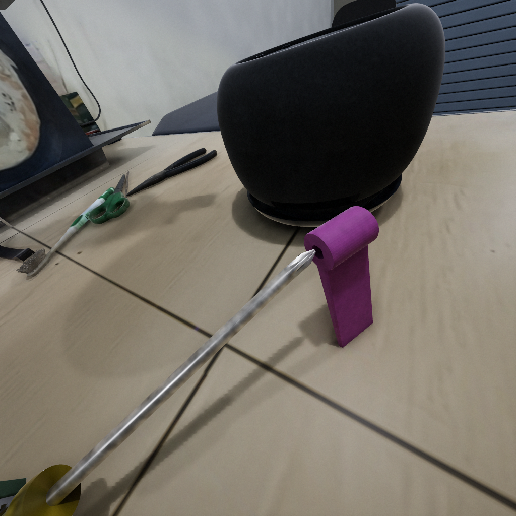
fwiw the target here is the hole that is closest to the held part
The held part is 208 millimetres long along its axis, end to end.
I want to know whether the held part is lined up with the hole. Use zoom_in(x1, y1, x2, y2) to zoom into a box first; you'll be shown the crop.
zoom_in(260, 190, 360, 290)
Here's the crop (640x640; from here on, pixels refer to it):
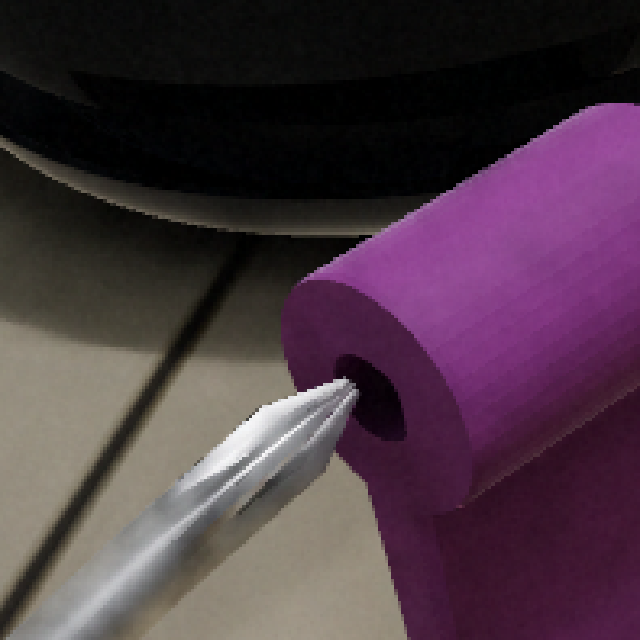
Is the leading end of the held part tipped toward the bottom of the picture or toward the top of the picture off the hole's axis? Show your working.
Leading end at (351, 385)
10 mm back along its center line: (234, 494)
If it were straight, that would be at (223, 467)
The difference has a component of 29.6 px toward the bottom of the picture
At about 16.6 px/mm, that's 29.6 / 16.6 = 1.8 mm
Its back end leans asin(1.8 / 10) = 10° that way, so its leading end points toward the top of the picture
Final answer: up
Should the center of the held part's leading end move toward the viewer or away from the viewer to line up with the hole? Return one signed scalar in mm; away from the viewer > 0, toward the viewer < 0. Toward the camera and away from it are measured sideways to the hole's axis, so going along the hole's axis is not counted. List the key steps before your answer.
Leading end at (351, 385), hole at (370, 398)
Gap along the axis ≈ 1.1 mm
Pushed straight in, it lands at (365, 376)
Its miss has a component of 8.0 px toward the viewer
Scale that way ≈ 7.89 px/mm
Offset = 8.0 / 7.89 = 1.0 mm
Final answer: 1.0
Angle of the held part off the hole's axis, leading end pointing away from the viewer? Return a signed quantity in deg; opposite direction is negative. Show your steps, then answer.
If it were straight, the held part would be seen about 62° from end-on
It's seen about 72° from end-on
Its back end leans 72 - 62 = 10° away from the viewer, so its leading end points toward the viewer
Final answer: -10
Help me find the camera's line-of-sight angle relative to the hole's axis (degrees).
62
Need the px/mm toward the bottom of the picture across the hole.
16.1
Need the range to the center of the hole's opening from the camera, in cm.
8.9 cm
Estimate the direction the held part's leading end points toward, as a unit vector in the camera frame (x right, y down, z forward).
[0.73, -0.67, 0.09]
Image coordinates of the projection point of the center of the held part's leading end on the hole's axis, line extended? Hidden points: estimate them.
(356, 407)
